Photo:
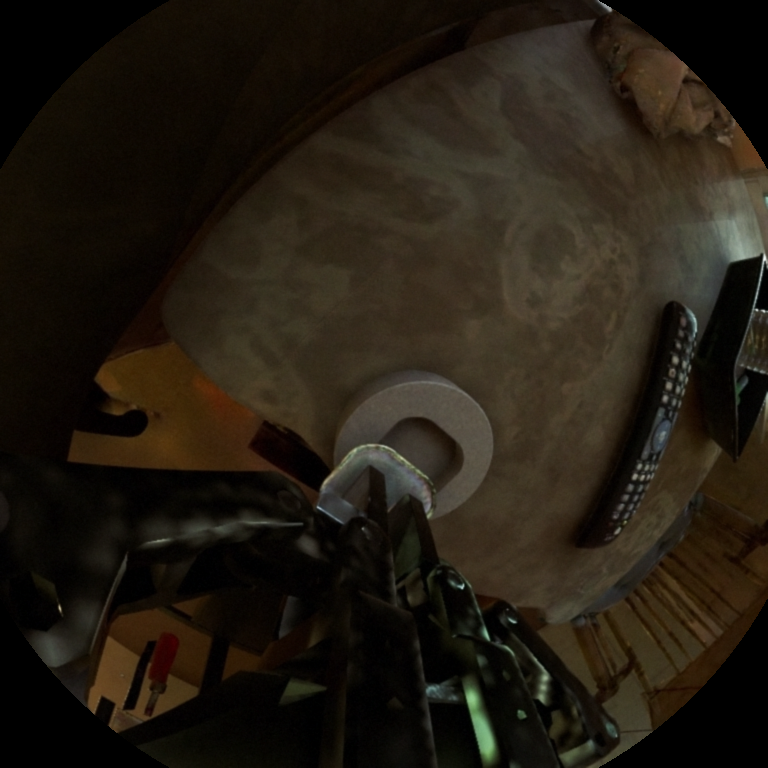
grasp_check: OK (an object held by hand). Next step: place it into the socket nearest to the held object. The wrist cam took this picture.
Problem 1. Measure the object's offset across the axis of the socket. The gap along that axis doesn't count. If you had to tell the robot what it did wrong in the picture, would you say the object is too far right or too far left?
I'd say it's too far left.

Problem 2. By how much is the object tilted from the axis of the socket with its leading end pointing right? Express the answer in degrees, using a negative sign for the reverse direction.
-4

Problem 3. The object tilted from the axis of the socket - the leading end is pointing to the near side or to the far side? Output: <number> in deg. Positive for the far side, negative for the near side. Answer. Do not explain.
12

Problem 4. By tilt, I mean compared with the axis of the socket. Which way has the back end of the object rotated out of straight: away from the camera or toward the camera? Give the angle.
Toward the camera, 12°

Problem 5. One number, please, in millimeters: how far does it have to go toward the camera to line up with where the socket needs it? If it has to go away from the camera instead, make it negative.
-7 mm

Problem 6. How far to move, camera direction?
7 mm away from the camera.
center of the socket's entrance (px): (417, 462)
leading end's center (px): (378, 498)
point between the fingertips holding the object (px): (378, 503)
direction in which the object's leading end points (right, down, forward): [-0.12, -0.03, 0.99]
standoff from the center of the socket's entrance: 29 mm
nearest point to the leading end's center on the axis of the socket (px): (432, 497)
